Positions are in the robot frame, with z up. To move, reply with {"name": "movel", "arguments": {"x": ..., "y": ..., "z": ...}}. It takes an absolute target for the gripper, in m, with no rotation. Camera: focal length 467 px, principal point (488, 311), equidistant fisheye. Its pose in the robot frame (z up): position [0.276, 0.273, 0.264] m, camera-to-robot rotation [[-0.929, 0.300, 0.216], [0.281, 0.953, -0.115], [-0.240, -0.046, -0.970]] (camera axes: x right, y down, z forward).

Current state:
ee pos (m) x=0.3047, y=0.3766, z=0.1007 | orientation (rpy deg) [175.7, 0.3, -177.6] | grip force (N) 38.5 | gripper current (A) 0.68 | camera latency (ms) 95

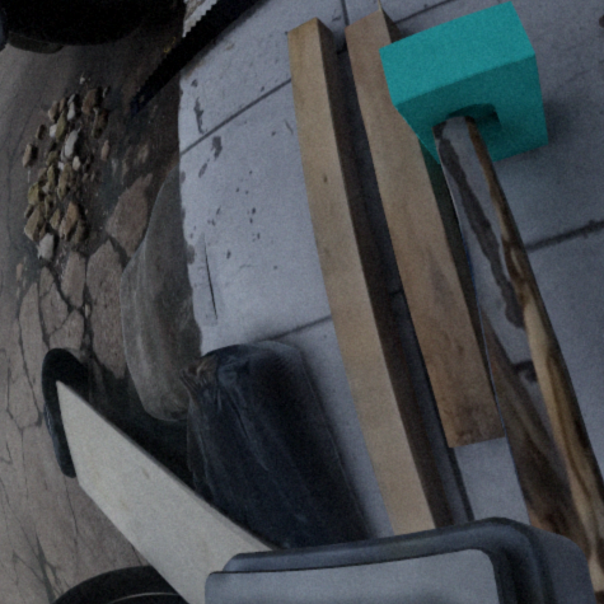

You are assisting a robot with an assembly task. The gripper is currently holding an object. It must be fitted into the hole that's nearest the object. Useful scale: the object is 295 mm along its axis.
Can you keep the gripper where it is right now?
{"name": "movel", "arguments": {"x": 0.3047, "y": 0.3766, "z": 0.1007}}

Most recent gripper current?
0.68 A
